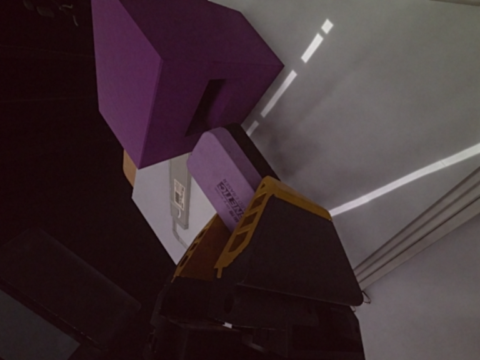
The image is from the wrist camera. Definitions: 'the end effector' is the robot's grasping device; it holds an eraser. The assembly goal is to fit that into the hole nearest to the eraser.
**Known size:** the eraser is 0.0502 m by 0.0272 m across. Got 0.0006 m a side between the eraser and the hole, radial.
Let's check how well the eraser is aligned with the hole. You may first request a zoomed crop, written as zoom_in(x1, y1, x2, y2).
zoom_in(100, 30, 300, 230)
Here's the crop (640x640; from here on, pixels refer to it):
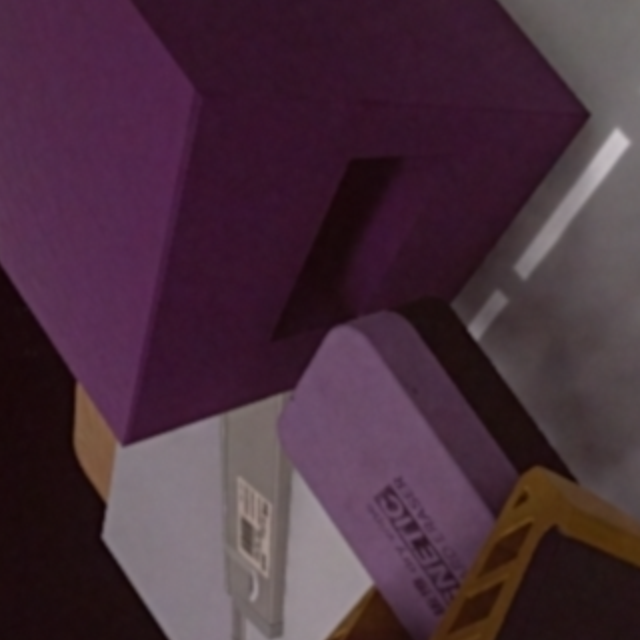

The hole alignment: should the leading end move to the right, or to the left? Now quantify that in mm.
Right, 15.8 mm

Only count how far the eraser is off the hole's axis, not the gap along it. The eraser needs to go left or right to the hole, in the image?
Right

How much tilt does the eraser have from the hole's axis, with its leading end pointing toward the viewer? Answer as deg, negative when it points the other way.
+3

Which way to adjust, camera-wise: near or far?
Near.

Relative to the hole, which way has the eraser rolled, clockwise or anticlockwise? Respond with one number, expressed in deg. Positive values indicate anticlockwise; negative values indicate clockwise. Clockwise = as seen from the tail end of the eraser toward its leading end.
0

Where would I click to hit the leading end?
(343, 356)

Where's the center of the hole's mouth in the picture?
(355, 255)

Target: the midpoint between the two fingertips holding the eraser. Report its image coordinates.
(470, 527)

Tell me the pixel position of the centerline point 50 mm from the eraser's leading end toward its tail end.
(465, 529)

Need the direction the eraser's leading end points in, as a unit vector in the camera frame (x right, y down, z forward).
[-0.58, -0.81, 0.06]

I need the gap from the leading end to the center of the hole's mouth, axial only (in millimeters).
12.5 mm

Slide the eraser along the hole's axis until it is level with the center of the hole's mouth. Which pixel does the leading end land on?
(313, 316)

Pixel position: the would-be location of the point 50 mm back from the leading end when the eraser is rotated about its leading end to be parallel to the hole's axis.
(467, 528)

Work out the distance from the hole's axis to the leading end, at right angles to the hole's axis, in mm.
19.5 mm
